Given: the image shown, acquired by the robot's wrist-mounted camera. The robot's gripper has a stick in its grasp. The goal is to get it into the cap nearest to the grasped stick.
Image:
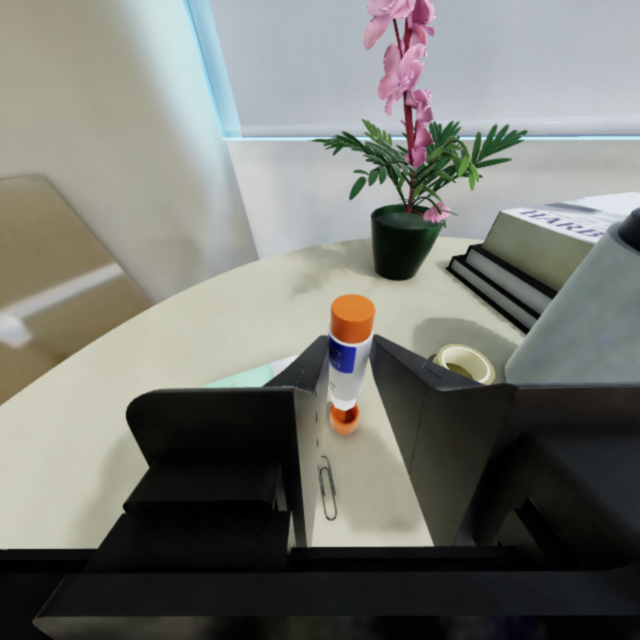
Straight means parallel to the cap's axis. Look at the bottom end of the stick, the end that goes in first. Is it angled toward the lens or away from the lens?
toward
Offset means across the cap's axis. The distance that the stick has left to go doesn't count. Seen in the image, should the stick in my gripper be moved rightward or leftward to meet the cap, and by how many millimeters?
Rightward, 1.6 mm
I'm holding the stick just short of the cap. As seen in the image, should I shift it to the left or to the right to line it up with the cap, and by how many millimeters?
To the right, 1.6 mm
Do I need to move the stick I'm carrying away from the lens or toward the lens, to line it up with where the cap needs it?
I need to move it away from the lens.
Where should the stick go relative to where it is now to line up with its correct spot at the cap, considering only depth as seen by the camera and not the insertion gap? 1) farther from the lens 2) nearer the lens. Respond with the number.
1
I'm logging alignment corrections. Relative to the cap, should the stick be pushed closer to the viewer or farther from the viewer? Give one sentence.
It should be pushed farther from the viewer.
